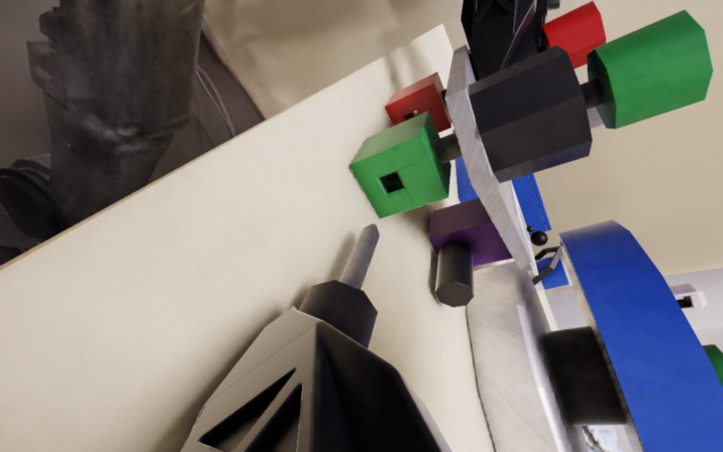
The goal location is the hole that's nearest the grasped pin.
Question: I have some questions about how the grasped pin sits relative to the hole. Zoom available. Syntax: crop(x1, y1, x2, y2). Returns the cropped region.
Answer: crop(290, 150, 480, 340)
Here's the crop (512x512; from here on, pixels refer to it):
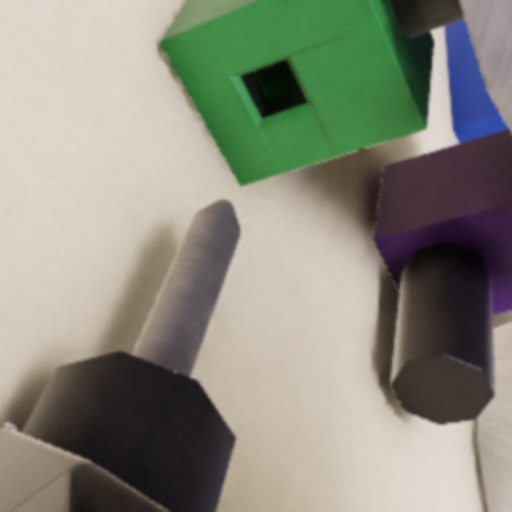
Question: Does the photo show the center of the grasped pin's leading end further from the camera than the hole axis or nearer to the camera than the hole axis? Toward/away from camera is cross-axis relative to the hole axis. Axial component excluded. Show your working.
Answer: Leading end at (224, 206), hole at (272, 91)
Gap along the axis ≈ 22.4 mm
Pushed straight in, it lands at (266, 101)
Its miss has a component of 11.1 px further from the camera
Scale that way ≈ 7.35 px/mm
Offset = 11.1 / 7.35 = 1.5 mm
=> further
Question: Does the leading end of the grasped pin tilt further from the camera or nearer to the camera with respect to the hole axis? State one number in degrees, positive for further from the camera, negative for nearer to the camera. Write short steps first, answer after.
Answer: If it were straight, the grasped pin would be seen about 37° from end-on
It's seen about 37° from end-on
Its rear end leans 37 - 37 = 0°
=> 0
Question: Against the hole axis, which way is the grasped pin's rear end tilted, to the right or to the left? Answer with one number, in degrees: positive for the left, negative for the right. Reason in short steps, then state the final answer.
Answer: Leading end at (224, 206)
30 mm back along its center line: (135, 430)
If it were straight, that would be at (134, 433)
The difference has a component of 0.3 px to the left
At about 13.5 px/mm, that's 0.3 / 13.5 = 0.0 mm
Its rear end leans asin(0.0 / 30) = 0° that way
=> 0
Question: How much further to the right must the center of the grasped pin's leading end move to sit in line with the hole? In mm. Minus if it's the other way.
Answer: 0.3
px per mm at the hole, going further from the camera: 7.4
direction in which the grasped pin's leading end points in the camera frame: [0.25, -0.55, 0.80]
